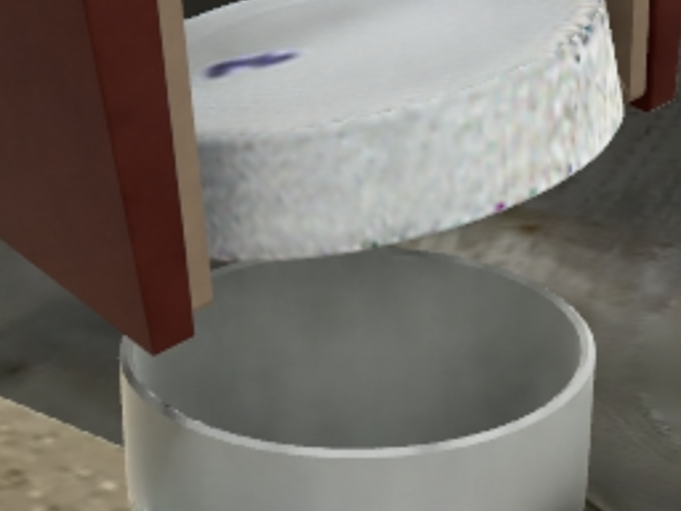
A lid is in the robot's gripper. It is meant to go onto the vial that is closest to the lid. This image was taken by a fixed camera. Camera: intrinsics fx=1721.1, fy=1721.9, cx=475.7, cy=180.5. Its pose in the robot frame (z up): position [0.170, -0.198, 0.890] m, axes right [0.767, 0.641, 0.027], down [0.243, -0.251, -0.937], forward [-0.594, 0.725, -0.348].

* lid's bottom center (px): [364, 151]
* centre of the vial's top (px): [359, 335]
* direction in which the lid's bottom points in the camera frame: [0.17, 0.92, 0.35]
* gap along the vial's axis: 15 mm
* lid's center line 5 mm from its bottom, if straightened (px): [364, 92]
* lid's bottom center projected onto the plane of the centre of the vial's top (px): [363, 314]
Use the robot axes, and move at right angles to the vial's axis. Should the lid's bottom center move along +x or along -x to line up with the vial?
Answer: +x
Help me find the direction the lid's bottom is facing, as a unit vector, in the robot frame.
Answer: [0.15, 0.14, -0.98]
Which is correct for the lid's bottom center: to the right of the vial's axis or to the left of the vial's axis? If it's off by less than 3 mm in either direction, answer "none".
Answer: none
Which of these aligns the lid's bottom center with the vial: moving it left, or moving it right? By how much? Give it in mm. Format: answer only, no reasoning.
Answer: 0 mm
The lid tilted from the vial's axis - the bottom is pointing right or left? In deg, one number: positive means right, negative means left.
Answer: +12
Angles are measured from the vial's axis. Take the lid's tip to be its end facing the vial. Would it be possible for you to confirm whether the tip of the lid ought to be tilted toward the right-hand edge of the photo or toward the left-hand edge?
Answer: It ought to be tilted toward the left-hand edge.
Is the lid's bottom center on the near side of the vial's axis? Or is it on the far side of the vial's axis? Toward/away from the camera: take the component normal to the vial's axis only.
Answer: far side
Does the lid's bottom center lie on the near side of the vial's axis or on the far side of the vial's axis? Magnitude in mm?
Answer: far side, 4 mm
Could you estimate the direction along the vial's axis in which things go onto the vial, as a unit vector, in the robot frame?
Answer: [0.00, 0.00, -1.00]
